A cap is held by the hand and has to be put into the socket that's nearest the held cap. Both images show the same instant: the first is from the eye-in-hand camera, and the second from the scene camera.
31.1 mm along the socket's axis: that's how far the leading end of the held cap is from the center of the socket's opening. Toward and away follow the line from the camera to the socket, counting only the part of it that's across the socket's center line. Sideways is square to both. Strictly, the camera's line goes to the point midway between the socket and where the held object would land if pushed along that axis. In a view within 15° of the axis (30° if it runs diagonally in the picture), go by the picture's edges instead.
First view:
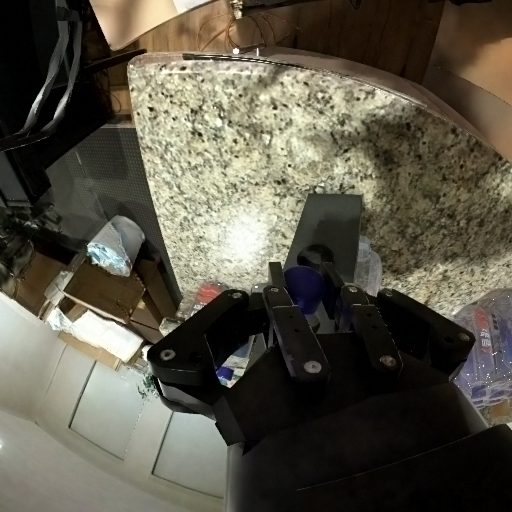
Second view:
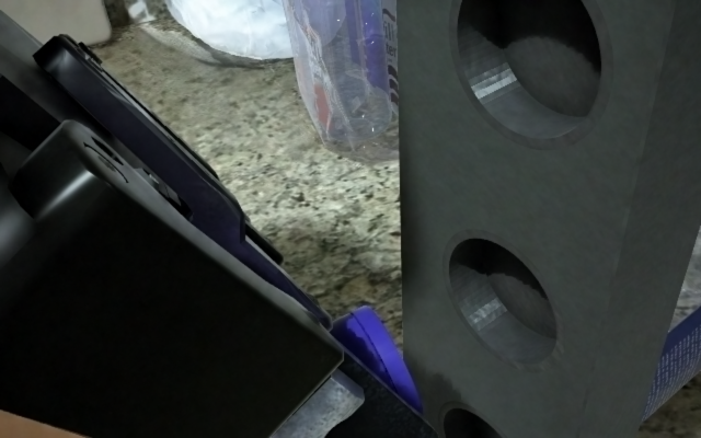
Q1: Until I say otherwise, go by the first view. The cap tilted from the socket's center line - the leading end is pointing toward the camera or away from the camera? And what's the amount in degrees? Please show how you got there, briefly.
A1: Leading end at [298, 300]
20 mm back along its center line: [303, 280]
If it were straight, that would be at [293, 283]
The difference has a component of 0.7 px away from the camera
At about 1.31 px/mm, that's 0.7 / 1.31 = 0.5 mm
Its back end leans asin(0.5 / 20) = 1° that way, so its leading end points toward the camera
Final answer: toward, 1 degree
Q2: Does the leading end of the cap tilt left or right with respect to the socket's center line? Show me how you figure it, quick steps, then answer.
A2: Leading end at [298, 300]
20 mm back along its center line: [303, 280]
If it were straight, that would be at [293, 283]
The difference has a component of 10.2 px right
At about 1.63 px/mm, that's 10.2 / 1.63 = 6.3 mm
Its back end leans asin(6.3 / 20) = 18° that way, so its leading end points left
Final answer: left
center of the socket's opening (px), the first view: [297, 322]
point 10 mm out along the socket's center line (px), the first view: [296, 316]
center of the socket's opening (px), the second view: [499, 301]
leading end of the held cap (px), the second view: [393, 362]
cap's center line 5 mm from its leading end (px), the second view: [374, 371]
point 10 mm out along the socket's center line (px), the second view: [470, 321]
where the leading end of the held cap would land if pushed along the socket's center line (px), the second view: [486, 299]
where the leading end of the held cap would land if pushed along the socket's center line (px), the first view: [303, 321]
